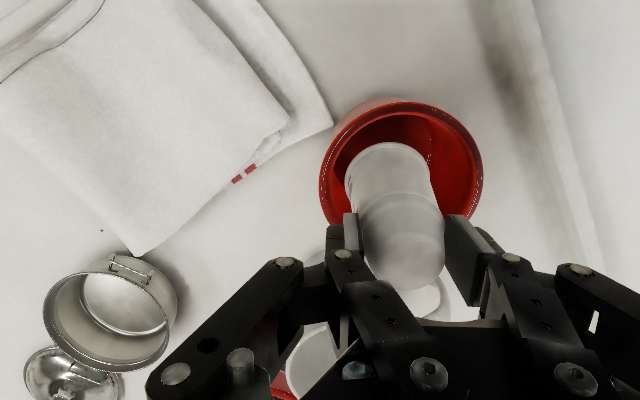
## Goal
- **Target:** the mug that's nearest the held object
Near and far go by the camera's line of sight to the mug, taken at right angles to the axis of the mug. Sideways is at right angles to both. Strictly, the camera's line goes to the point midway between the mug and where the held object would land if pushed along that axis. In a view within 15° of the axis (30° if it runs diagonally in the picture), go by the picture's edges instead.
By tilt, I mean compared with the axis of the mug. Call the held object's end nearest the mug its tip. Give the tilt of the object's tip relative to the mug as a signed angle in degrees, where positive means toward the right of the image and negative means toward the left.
+5°
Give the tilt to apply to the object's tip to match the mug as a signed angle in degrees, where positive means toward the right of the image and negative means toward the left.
-5°
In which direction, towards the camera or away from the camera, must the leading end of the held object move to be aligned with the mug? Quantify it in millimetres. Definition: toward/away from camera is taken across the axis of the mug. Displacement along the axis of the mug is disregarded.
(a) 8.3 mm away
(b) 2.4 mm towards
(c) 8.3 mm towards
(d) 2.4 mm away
a
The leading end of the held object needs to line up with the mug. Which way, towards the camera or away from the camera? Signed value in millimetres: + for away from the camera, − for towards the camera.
8.3
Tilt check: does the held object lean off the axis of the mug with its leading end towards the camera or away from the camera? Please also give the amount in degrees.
Towards, 7°
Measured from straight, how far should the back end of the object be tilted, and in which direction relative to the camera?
7°, toward the camera
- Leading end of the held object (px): (386, 180)
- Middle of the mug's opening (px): (399, 186)
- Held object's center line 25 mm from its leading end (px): (392, 204)
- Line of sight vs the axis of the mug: 22°
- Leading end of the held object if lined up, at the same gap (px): (401, 189)
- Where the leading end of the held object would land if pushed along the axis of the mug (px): (385, 178)
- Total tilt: 9°
